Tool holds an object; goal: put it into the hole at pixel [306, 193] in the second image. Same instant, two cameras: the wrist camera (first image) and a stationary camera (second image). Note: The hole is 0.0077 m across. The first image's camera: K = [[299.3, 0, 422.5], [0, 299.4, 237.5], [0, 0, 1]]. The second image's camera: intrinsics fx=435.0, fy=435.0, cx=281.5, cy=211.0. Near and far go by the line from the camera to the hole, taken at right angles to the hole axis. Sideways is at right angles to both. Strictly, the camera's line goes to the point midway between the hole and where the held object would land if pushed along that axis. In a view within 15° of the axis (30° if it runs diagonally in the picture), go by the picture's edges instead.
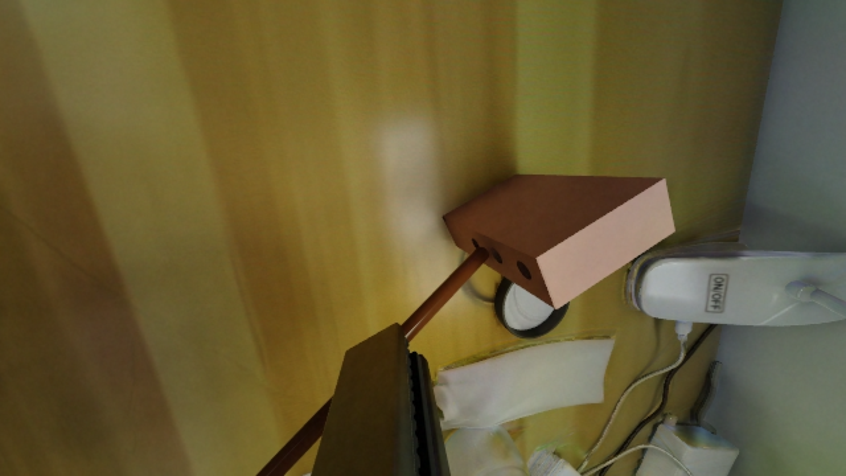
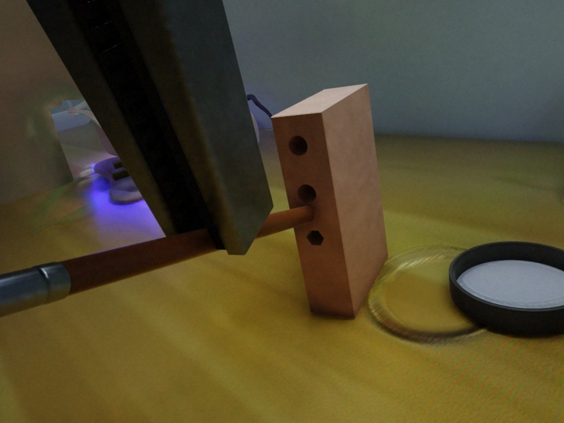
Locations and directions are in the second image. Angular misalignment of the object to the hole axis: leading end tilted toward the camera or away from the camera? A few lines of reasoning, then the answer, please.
Leading end at (307, 214)
50 mm back along its center line: (242, 231)
If it were straight, that would be at (238, 285)
The difference has a component of 33.4 px toward the camera
At about 2.43 px/mm, that's 33.4 / 2.43 = 13.7 mm
Its tail end leans asin(13.7 / 50) = 16° that way, so its leading end points away from the camera
Answer: Away

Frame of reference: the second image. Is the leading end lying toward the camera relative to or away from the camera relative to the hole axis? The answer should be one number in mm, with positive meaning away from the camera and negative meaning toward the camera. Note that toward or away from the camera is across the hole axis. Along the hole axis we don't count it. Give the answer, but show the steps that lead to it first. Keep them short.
The second image: leading end at (307, 214), hole at (306, 193)
The first image: leading end at (483, 251), hole at (496, 255)
Let g be the gap along the axis, d the offset away from the second image's camera, and s the offset downward in the second image
s ≈ 5.8 mm
In the second image it looks 5.2 mm out along the axis: 0.56 g + 0.83 d - 0.03 s = 5.2
In the first image it looks 3.5 mm out along the axis: 0.95 g + 0.06 d + 0.31 s = 3.5
Solving: g = 1.4 mm, d = 5.5 mm
Answer: 5.5

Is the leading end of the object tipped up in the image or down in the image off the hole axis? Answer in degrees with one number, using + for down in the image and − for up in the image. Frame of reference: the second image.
12
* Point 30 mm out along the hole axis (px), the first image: (433, 293)
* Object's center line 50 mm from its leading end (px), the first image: (401, 337)
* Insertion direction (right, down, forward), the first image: [0.86, -0.49, 0.14]
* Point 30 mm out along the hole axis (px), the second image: (269, 229)
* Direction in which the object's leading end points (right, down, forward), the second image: [0.42, -0.09, 0.90]
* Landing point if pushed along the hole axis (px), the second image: (309, 212)
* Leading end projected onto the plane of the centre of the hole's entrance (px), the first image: (486, 249)

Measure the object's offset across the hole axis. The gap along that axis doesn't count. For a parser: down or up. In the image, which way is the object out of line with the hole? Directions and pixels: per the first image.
up
